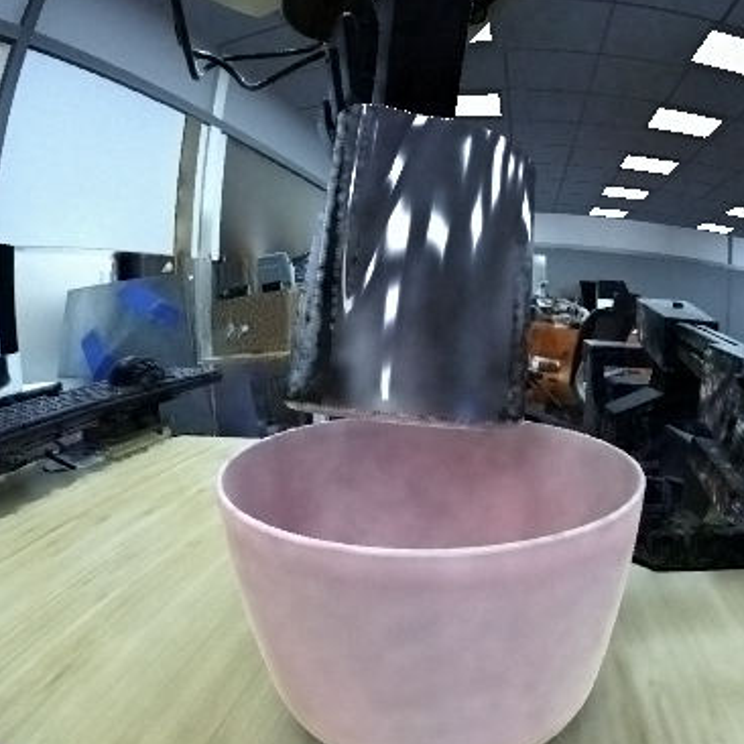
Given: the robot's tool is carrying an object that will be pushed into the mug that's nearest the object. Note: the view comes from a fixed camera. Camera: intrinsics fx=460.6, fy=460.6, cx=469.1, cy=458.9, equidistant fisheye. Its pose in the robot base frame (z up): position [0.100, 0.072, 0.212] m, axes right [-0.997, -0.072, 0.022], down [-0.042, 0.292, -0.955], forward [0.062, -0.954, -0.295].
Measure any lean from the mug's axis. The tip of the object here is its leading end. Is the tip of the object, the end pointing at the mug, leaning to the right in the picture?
No
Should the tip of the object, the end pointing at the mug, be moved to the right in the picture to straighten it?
Yes
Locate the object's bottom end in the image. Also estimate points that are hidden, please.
(403, 416)
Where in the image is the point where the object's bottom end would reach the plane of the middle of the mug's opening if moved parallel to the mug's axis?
(403, 445)
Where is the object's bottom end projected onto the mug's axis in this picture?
(430, 423)
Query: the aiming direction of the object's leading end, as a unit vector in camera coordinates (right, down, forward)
[-0.11, 0.98, 0.13]
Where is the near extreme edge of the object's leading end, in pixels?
(401, 424)
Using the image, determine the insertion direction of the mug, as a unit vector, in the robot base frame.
[0.00, 0.00, -1.00]
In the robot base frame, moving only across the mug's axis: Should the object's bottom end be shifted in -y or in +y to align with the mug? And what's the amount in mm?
+y, 9.5 mm
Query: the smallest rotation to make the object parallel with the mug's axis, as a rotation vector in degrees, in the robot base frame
[-10, 5, 0]
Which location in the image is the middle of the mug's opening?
(430, 455)
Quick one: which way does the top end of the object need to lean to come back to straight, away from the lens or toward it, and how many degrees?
Toward the lens, 9°
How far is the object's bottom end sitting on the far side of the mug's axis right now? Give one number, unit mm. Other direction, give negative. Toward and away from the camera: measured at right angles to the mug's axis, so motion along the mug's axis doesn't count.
11.2
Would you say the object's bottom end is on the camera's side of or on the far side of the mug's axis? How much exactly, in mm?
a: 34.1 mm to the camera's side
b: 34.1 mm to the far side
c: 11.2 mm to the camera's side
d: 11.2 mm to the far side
d
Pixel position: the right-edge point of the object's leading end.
(519, 428)
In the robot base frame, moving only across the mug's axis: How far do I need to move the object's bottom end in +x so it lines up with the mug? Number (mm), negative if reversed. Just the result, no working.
-10.2
